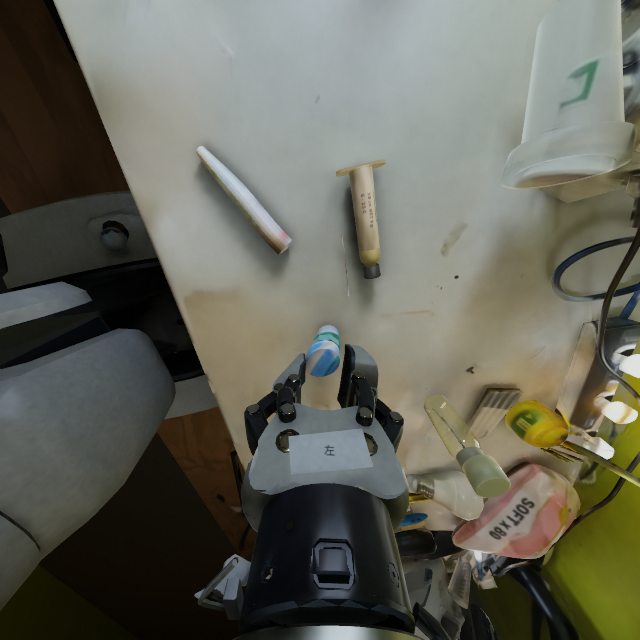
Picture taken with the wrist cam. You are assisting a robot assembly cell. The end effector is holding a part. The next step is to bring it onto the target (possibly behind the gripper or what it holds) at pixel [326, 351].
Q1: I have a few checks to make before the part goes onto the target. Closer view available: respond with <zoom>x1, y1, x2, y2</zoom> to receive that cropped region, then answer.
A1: <zoom>270, 300, 370, 400</zoom>
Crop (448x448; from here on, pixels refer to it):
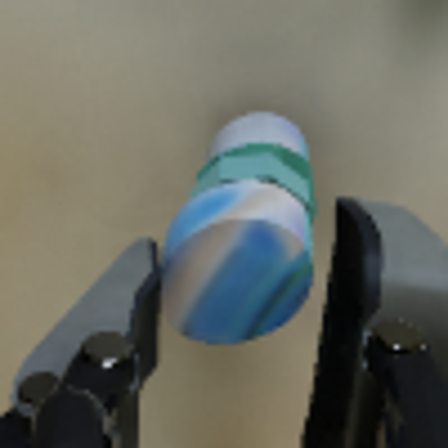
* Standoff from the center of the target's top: 0.0053 m
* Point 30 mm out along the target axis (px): [255, 312]
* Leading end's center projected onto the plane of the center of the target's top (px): [236, 229]

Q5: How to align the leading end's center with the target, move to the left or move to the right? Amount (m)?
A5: Right, 0.0033 m

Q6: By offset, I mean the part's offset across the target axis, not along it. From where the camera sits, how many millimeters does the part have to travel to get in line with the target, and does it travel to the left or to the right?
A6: 3.3 mm, to the right
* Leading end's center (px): [236, 242]
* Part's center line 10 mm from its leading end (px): [237, 272]
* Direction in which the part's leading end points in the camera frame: [-0.01, -0.47, 0.88]
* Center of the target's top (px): [251, 231]
